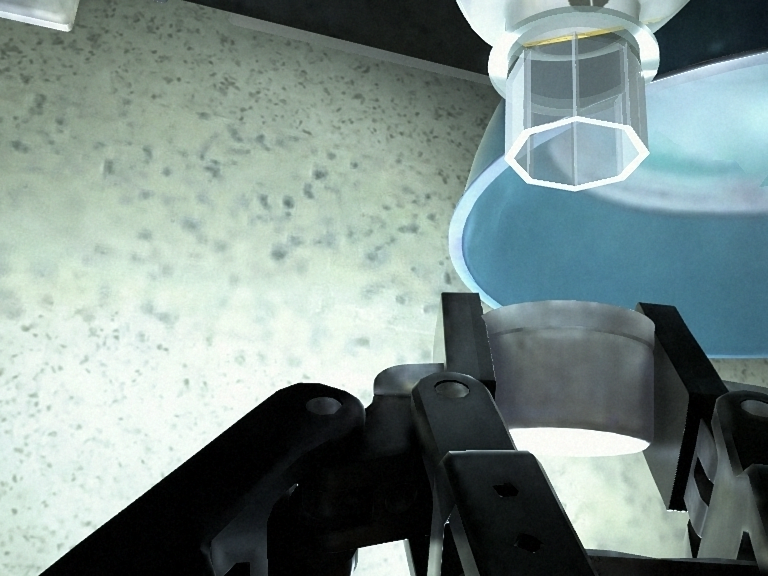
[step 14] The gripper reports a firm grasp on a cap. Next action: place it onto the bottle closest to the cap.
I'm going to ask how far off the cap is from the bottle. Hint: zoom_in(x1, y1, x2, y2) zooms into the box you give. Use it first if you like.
zoom_in(298, 40, 768, 510)
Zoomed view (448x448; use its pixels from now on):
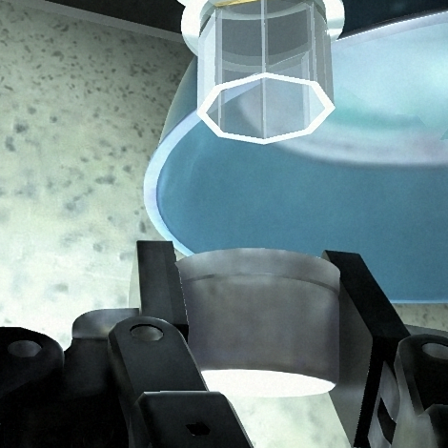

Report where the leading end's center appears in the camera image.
x=253, y=269

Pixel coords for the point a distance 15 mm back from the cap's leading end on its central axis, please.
x=252, y=347

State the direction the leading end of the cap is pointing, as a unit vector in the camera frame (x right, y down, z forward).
[0.07, -0.96, 0.28]

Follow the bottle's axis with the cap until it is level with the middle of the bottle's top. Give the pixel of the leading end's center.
x=250, y=126

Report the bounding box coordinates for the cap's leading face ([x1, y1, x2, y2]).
[169, 247, 339, 288]

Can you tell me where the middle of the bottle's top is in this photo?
x=264, y=111

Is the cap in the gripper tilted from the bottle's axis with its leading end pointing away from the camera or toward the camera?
toward

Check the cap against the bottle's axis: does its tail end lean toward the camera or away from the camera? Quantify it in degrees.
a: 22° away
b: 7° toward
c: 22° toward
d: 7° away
d

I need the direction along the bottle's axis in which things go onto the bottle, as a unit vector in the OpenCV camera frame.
[0.06, -0.92, 0.39]

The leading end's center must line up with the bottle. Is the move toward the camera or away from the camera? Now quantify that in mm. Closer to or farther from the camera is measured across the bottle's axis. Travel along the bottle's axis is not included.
5.6 mm toward

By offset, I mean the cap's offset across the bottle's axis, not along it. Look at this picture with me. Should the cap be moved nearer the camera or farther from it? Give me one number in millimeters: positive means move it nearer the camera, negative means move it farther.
+5.6 mm

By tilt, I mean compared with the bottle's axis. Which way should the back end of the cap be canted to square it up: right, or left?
It should be canted right.

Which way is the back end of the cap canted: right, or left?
It's canted left.
